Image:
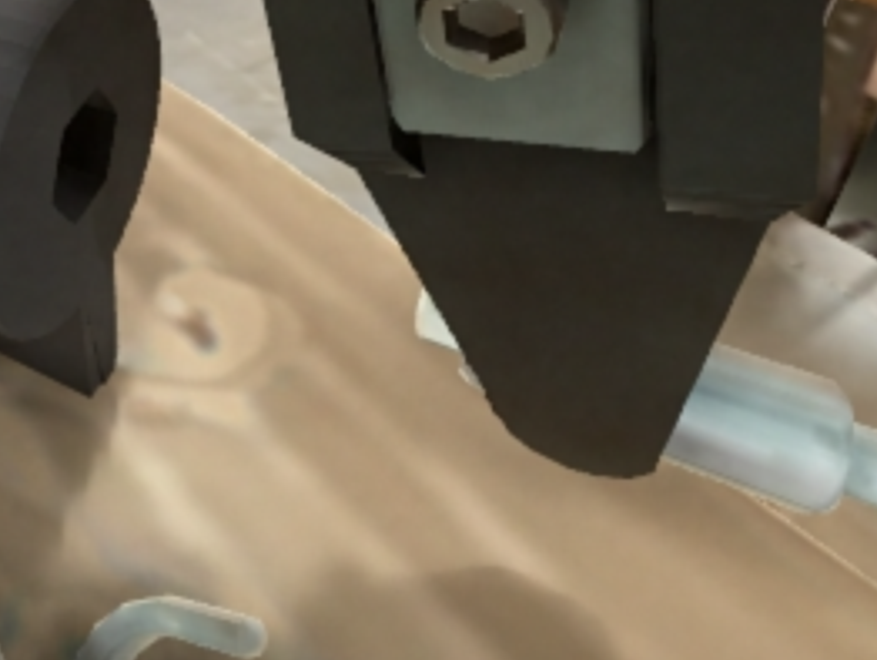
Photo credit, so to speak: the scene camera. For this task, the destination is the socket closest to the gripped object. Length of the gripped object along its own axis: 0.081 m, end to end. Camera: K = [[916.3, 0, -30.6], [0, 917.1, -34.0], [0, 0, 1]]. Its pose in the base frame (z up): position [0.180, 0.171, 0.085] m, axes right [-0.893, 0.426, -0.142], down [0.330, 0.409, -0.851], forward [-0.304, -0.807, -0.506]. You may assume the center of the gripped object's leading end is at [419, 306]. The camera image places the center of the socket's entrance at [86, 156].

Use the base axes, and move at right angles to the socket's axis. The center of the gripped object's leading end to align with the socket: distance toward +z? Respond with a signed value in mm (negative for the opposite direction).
+8

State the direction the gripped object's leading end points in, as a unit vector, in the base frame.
[0.50, -0.87, -0.02]

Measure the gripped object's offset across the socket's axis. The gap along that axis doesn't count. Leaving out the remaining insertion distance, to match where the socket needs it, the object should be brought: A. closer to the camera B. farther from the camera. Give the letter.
A

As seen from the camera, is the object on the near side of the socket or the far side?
far

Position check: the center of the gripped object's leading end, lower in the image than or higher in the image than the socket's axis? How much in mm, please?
Lower, 3 mm

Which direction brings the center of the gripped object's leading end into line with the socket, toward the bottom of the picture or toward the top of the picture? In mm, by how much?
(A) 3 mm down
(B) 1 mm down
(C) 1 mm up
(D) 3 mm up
D

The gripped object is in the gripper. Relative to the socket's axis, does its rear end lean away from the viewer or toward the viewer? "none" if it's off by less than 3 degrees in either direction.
none

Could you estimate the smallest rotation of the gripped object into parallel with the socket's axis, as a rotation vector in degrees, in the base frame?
[-1, -1, 1]

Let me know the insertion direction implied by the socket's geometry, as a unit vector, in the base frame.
[0.51, -0.86, 0.00]

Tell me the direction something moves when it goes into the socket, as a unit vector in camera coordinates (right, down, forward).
[-0.82, -0.18, 0.54]

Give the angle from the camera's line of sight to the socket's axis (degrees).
67.3 degrees

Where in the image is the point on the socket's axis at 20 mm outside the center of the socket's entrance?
[336, 239]

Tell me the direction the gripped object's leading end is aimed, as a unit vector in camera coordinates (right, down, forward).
[-0.81, -0.17, 0.56]

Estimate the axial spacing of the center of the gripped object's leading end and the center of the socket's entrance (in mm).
25 mm

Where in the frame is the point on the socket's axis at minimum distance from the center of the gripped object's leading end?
[419, 266]

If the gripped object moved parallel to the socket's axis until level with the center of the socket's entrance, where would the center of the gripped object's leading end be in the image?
[113, 198]
